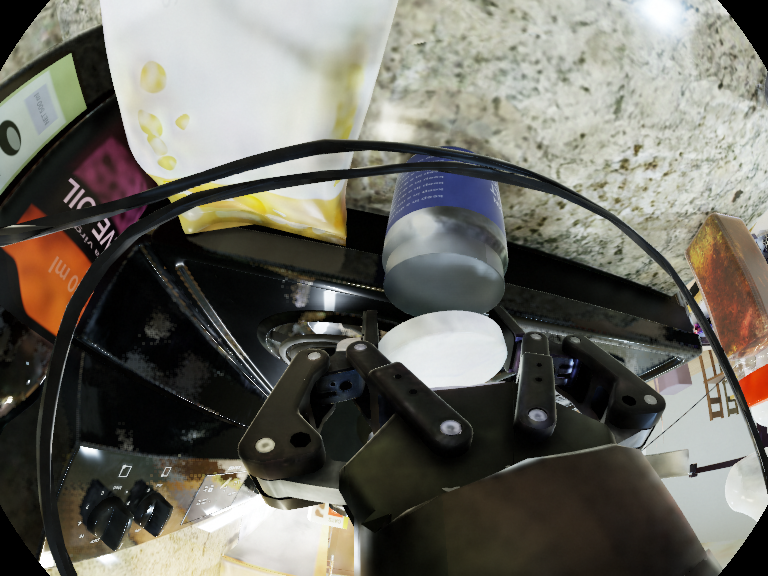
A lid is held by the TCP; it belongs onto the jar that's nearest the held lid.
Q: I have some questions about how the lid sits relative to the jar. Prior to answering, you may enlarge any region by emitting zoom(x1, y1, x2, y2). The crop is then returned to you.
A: zoom(350, 210, 590, 450)
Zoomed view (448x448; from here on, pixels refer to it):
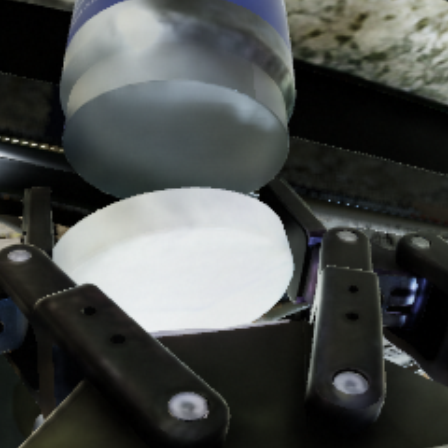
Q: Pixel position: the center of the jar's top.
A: [175, 156]
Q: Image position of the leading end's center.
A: [168, 265]
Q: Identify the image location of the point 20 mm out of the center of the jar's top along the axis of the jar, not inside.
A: [172, 227]
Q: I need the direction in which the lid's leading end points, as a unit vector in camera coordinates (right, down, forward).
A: [-0.04, -0.71, 0.70]
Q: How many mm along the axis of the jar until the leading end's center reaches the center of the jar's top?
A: 21 mm
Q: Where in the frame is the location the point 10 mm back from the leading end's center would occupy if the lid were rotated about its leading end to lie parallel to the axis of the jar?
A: [165, 300]
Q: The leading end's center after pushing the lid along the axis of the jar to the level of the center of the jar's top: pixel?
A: [172, 199]
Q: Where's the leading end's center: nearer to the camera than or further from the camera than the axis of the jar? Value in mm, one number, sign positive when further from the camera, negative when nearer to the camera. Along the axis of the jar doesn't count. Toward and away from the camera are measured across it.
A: 23
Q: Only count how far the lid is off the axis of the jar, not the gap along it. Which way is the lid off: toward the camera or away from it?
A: Away from the camera, 23 mm.
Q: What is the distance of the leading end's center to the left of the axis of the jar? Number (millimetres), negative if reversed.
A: 0
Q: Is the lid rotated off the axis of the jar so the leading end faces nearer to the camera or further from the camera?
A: Further
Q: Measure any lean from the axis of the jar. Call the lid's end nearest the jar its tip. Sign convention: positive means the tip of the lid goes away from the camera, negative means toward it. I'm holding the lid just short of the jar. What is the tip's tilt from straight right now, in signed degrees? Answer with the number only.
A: 10
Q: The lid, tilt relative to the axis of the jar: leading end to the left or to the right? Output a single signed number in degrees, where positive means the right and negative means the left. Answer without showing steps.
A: -12
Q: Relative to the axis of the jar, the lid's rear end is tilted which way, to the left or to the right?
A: Right
